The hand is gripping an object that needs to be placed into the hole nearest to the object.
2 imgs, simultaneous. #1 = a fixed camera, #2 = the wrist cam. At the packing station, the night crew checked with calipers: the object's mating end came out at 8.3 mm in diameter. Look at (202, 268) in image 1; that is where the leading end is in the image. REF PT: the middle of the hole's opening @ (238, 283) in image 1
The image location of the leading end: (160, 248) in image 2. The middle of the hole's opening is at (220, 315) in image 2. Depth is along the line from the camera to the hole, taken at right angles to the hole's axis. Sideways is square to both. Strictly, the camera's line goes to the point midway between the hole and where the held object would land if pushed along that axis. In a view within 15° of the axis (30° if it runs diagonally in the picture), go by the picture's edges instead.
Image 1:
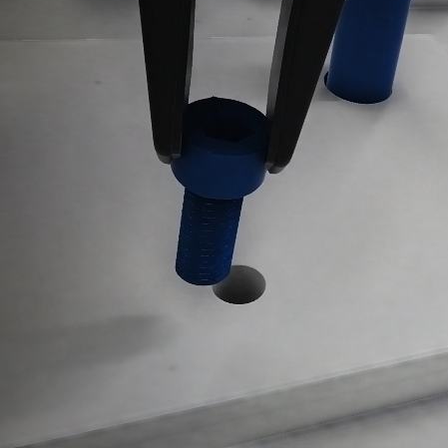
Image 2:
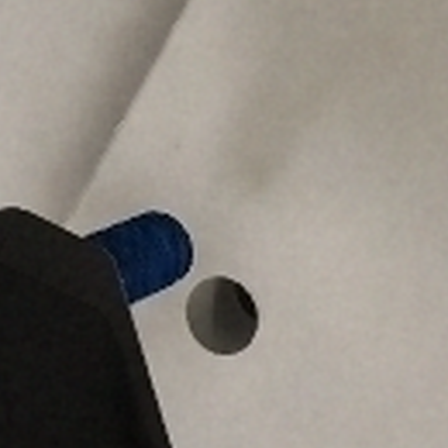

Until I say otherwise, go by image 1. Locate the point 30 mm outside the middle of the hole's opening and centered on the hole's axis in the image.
(253, 146)
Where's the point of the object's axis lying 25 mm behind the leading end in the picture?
(225, 142)
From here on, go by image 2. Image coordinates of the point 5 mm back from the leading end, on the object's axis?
(135, 258)
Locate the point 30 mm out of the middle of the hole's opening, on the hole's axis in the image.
(90, 391)
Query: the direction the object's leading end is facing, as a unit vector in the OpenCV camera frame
[0.48, -0.10, 0.87]
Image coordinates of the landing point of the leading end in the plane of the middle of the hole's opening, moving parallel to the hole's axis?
(209, 226)
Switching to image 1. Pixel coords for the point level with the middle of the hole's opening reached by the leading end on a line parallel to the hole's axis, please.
(199, 320)
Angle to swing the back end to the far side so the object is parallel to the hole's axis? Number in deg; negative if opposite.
+1.1
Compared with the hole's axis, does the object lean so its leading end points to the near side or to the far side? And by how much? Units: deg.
Far side, 1.1°
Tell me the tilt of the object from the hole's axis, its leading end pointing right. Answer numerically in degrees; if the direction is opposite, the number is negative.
-4.0
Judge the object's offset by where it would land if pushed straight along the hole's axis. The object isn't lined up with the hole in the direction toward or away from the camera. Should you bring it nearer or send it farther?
Farther
